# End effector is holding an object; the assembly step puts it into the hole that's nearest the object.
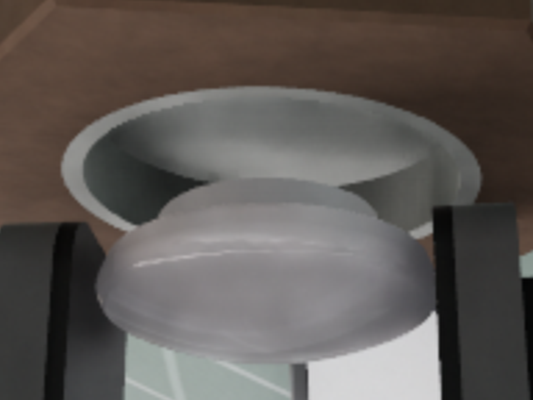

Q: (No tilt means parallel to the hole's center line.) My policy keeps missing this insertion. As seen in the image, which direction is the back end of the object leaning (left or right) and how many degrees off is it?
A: Right, 2 degrees
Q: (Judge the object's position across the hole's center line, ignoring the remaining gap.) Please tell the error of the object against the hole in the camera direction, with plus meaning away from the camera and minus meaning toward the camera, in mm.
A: -2.0 mm
